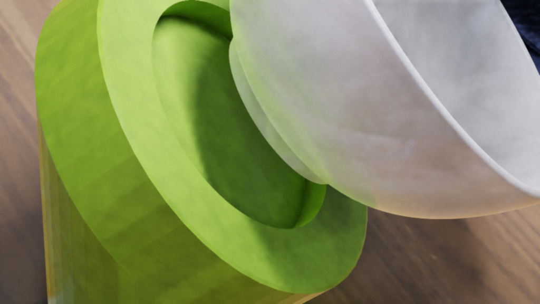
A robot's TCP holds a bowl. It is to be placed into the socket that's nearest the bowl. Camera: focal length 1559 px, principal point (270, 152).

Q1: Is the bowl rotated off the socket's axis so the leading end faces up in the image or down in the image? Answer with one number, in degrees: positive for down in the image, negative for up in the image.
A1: +1
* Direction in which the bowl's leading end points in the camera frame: [-0.78, 0.50, 0.38]
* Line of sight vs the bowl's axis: 69 deg

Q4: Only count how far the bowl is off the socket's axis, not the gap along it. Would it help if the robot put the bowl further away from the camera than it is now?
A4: No

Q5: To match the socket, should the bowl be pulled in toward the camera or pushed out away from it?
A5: Pulled in
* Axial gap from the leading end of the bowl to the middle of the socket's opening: 4.6 mm

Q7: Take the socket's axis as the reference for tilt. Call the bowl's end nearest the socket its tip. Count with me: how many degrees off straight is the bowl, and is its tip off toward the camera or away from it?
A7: 8 degrees, toward the camera.

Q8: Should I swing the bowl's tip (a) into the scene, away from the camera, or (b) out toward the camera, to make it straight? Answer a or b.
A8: a
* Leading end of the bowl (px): (284, 108)
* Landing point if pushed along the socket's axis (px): (274, 114)
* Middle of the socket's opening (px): (243, 112)
